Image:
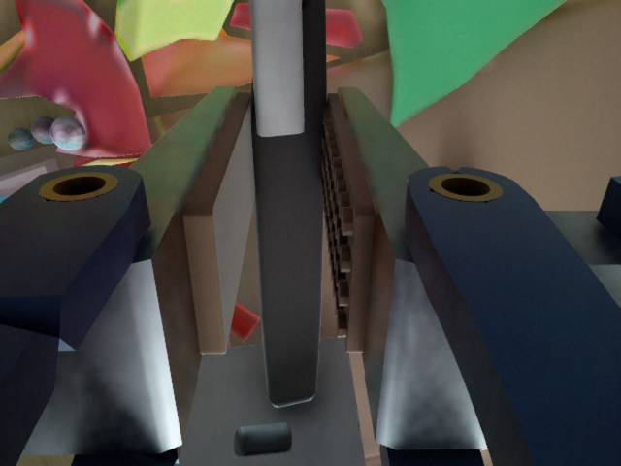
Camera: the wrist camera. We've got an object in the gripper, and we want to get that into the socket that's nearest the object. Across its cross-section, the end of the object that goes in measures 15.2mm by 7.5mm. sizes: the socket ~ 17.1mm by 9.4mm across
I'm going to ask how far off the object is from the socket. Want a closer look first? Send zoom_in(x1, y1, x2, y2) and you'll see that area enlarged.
zoom_in(160, 200, 420, 460)
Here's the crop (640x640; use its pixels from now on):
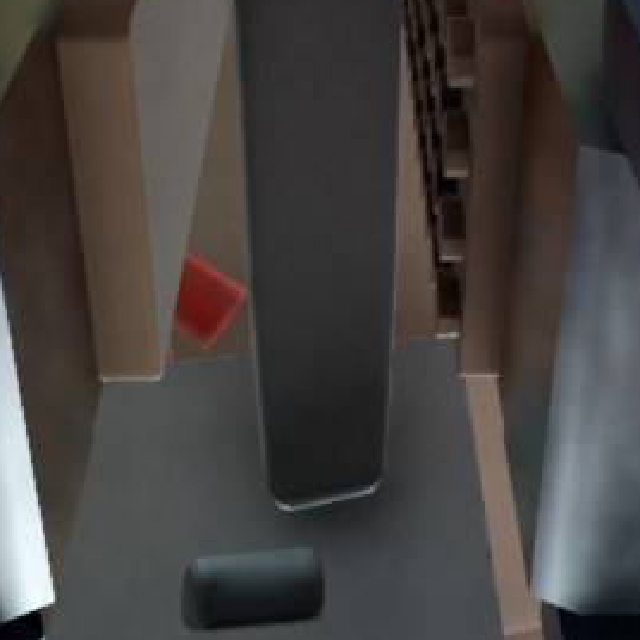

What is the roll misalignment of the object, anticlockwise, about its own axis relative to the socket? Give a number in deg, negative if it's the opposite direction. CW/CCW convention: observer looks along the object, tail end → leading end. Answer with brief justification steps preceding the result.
Across its leading end, its midline runs from (271, 492) to (376, 471)
Matched to the socket, that would run from (270, 484) to (377, 479)
So it's rolled about 10° anticlockwise
Answer: 10

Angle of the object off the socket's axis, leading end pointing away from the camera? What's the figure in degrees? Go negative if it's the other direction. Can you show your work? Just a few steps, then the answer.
Leading end at (324, 482)
50 mm back along its center line: (320, 195)
If it were straight, that would be at (272, 191)
The difference has a component of 11.9 px nearer to the camera
At about 6.68 px/mm, that's 11.9 / 6.68 = 1.8 mm
Its tail end leans asin(1.8 / 50) = 2° that way, so its leading end points further from the camera
Answer: 2

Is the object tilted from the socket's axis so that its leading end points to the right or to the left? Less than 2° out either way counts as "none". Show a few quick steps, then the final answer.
Leading end at (324, 482)
50 mm back along its center line: (320, 195)
If it were straight, that would be at (272, 191)
The difference has a component of 45.1 px to the right
At about 9.89 px/mm, that's 45.1 / 9.89 = 4.6 mm
Its tail end leans asin(4.6 / 50) = 5° that way, so its leading end points to the left
Answer: left

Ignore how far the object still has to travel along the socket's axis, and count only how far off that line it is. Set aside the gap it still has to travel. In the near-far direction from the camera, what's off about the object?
It's too far from the camera.

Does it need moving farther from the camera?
No.

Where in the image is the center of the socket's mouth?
(253, 588)

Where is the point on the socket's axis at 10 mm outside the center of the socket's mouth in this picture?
(240, 541)

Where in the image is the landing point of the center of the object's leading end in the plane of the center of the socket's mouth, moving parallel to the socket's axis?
(326, 494)
